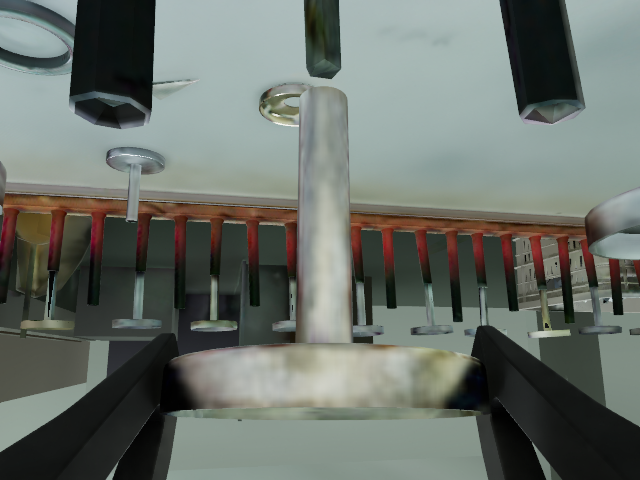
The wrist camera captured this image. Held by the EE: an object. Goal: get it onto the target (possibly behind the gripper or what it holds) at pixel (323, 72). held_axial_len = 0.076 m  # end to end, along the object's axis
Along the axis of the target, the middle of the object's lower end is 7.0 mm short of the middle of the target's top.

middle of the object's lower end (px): [323, 101]
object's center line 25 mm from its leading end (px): [323, 189]
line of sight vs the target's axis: 60°
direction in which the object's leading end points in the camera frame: [0.00, -0.94, 0.35]
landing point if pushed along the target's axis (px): [323, 76]
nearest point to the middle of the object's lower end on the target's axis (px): [323, 97]
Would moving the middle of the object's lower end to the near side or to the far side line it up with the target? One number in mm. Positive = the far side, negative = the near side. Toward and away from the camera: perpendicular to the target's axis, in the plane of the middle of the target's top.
-2.1
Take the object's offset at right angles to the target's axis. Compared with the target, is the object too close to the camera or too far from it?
Too far
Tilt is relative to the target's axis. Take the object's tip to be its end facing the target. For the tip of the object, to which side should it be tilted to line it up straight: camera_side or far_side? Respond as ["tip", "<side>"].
["tip", "camera_side"]
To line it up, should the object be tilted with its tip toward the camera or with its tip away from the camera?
Tilt it 8° with its tip toward the camera.
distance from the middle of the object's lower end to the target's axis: 2.2 mm
